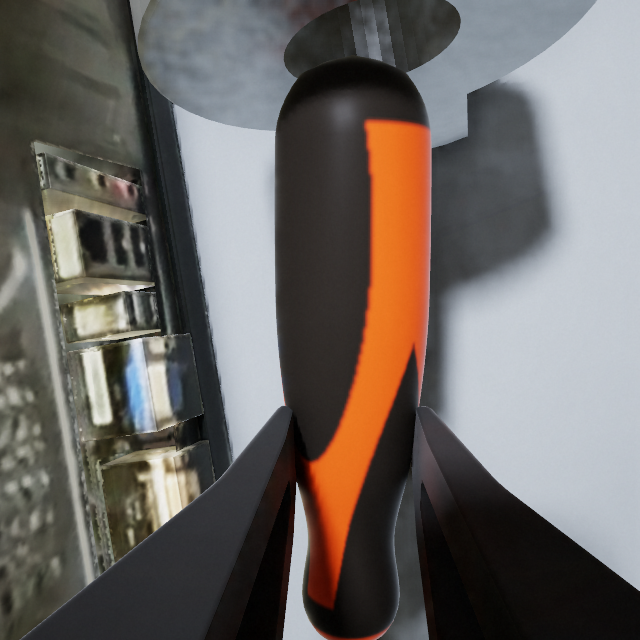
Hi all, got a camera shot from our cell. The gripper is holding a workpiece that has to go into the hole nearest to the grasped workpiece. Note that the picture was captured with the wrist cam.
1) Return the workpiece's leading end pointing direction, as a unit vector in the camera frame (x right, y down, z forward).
[-0.01, -0.99, -0.17]
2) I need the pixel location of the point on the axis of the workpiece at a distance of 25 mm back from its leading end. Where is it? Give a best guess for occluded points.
(352, 193)
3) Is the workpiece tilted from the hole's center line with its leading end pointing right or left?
Right
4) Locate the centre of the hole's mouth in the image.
(371, 46)
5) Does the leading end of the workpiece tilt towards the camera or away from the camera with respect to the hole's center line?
Towards
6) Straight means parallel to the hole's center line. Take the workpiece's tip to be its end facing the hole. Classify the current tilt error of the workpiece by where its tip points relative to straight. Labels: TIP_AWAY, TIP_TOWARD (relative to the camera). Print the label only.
TIP_TOWARD
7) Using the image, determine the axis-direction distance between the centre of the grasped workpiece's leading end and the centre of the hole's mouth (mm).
1.0
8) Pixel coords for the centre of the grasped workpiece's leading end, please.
(352, 55)
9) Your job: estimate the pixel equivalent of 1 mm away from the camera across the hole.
2.5
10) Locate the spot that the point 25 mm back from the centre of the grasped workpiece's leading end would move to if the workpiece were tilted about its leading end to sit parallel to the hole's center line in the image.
(375, 187)
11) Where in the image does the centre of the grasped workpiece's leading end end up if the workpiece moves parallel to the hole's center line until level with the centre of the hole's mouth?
(352, 50)
